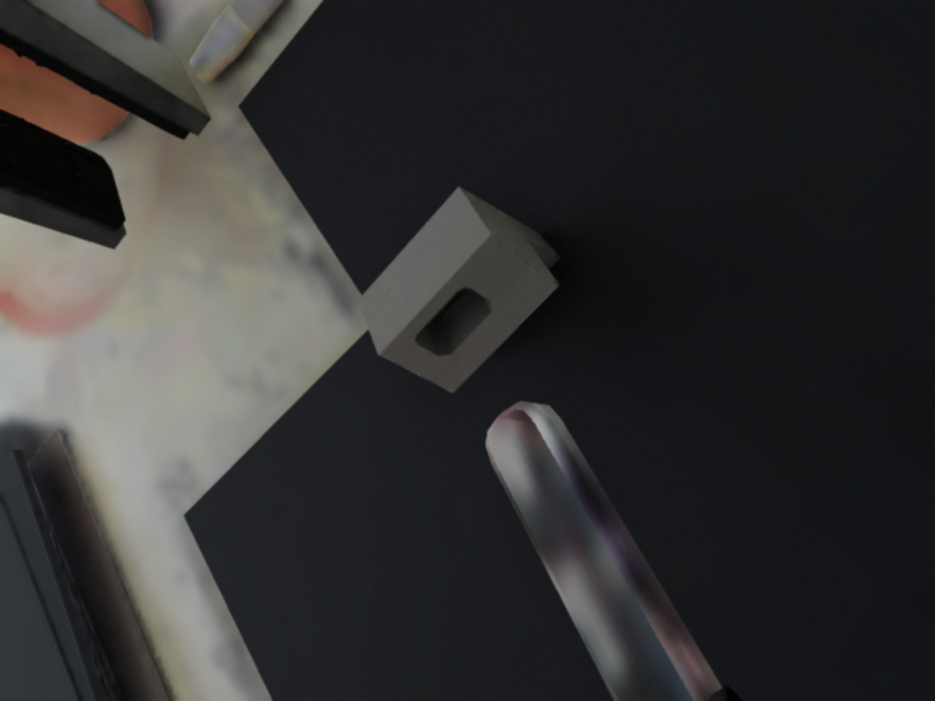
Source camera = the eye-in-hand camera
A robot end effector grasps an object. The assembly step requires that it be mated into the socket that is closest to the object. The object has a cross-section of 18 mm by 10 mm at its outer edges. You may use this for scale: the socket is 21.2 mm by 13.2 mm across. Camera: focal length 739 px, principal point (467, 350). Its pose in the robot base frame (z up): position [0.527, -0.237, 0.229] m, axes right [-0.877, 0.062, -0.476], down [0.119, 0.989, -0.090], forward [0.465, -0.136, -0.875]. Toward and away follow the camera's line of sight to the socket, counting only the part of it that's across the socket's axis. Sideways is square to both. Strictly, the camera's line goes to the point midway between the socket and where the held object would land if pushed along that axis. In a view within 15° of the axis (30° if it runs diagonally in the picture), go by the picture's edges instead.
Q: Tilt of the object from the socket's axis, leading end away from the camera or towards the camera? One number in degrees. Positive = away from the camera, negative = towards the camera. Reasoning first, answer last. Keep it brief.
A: If it were straight, the object would be seen about 50° from end-on
It's seen about 64° from end-on
Its rear end leans 64 - 50 = 14° away from the camera, so its leading end points towards the camera
So: -14

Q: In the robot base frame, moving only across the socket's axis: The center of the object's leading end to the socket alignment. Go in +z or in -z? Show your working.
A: Move right ≈ -2.0 mm, along [-0.84, -0.40, -0.37]
Move away from the camera ≈ -1.5 mm, along [0.10, 0.56, -0.82]
z: -2.0 × -0.37 + -1.5 × -0.82 = 2.0 mm
So: +z

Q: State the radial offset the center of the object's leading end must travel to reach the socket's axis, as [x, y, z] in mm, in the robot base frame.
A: [1.5, 0.0, 2.0]

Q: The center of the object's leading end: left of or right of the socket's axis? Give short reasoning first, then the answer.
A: Leading end at (510, 413), socket at (454, 323)
Gap along the axis ≈ 35.8 mm
Pushed straight in, it lands at (463, 323)
Its miss has a component of 7.6 px right
Scale that way ≈ 3.73 px/mm
Offset = 7.6 / 3.73 = 2.0 mm
So: Right

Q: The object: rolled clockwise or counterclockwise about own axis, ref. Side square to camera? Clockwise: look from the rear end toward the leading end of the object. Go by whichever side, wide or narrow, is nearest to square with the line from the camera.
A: Counterclockwise

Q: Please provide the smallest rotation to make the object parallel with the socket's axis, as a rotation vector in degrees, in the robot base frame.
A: [12, 7, 5]

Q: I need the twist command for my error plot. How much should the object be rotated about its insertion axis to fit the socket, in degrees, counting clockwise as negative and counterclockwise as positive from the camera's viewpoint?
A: -8°

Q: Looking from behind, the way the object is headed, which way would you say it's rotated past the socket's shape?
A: Counterclockwise.

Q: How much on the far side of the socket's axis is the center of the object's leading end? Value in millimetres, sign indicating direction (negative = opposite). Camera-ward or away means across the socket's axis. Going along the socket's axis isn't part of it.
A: +1.5

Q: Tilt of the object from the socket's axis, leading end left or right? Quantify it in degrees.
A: Left, 1°

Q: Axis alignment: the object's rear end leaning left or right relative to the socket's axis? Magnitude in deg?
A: Right, 1°

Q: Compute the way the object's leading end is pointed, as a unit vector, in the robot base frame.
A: [0.51, -0.83, -0.19]
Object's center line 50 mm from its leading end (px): (622, 613)
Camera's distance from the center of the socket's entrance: 19.8 cm
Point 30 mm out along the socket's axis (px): (492, 397)
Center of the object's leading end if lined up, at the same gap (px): (501, 413)
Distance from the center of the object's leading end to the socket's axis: 2.5 mm
